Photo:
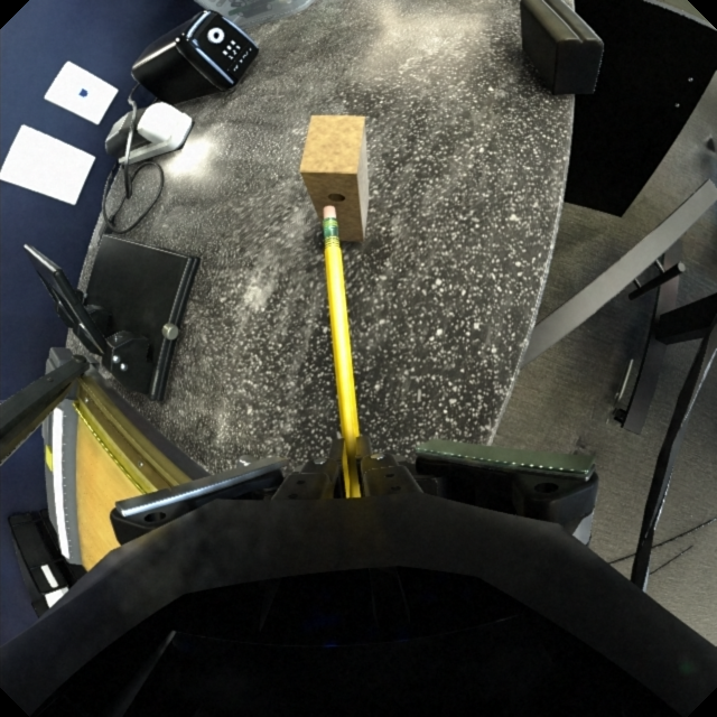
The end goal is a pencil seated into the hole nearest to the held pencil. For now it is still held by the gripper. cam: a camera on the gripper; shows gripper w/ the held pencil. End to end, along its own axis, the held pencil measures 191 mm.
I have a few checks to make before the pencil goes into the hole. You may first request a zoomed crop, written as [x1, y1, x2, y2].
[260, 160, 380, 280]
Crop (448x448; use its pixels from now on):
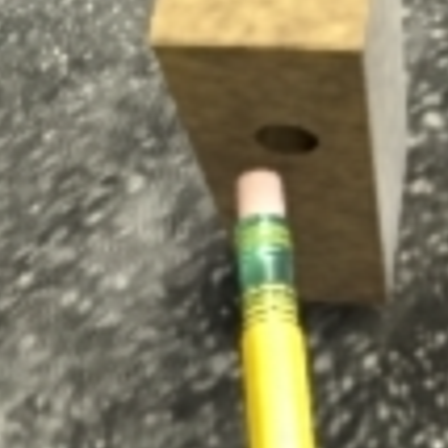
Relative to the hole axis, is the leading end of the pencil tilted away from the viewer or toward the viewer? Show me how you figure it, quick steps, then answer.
If it were straight, the pencil would be seen about 65° from end-on
It's seen about 60° from end-on
Its back end leans 65 - 60 = 5° toward the viewer, so its leading end points away from the viewer
So: Away
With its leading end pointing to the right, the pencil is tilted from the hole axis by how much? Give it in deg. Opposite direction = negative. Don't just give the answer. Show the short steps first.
Leading end at [258, 179]
30 mm back along its center line: [275, 374]
If it were straight, that would be at [229, 379]
The difference has a component of 44.3 px to the right
At about 7.56 px/mm, that's 44.3 / 7.56 = 5.9 mm
Its back end leans asin(5.9 / 30) = 11° that way, so its leading end points to the left
So: -11
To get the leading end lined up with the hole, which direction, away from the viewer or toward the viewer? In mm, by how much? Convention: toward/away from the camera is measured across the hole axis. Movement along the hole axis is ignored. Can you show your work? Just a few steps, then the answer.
Leading end at [258, 179], hole at [286, 139]
Gap along the axis ≈ 5.7 mm
Pushed straight in, it lands at [263, 144]
Its miss has a component of 7.5 px away from the viewer
Scale that way ≈ 3.18 px/mm
Offset = 7.5 / 3.18 = 2.4 mm
So: Toward, 2.4 mm
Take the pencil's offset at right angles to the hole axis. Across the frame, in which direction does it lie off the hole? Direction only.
left
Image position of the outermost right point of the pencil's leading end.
[280, 178]
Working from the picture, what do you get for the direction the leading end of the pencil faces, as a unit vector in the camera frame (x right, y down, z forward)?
[-0.10, -0.99, 0.07]
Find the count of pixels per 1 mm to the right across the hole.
7.2
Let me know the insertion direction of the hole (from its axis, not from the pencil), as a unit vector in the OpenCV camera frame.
[0.11, -0.99, 0.01]
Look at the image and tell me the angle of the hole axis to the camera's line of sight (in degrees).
63°
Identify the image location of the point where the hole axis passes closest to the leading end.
[280, 175]
